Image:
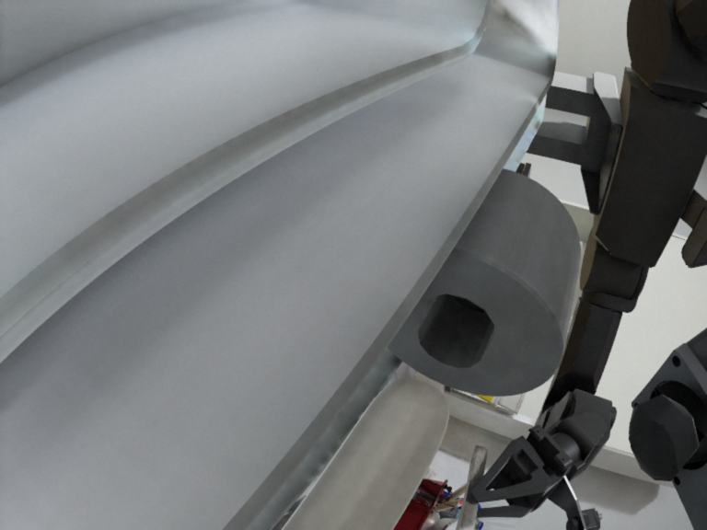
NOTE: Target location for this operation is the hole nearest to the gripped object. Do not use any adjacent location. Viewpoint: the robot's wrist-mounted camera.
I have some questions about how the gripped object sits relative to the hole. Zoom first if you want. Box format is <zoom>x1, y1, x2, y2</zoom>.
<zoom>290, 190, 630, 530</zoom>
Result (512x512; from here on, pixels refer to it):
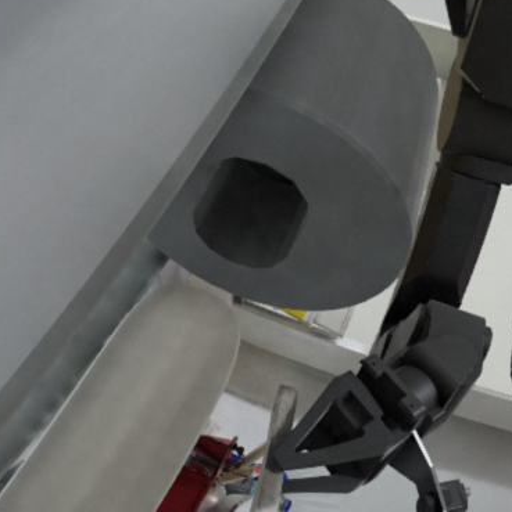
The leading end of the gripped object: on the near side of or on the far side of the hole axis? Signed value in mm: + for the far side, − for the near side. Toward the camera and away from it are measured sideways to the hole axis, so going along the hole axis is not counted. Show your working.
Leading end at (202, 306), hole at (246, 219)
Gap along the axis ≈ 14.7 mm
Pushed straight in, it lands at (242, 228)
Its miss has a component of 10.2 px to the far side
Scale that way ≈ 3.65 px/mm
Offset = 10.2 / 3.65 = 2.8 mm
Answer: 2.8
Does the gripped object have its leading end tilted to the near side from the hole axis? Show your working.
If it were straight, the gripped object would be seen about 66° from end-on
It's seen about 68° from end-on
Its rear end leans 68 - 66 = 2° to the far side, so its leading end points to the near side
Answer: Yes
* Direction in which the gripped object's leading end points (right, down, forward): [0.53, -0.66, 0.54]
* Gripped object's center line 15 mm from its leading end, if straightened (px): (150, 397)
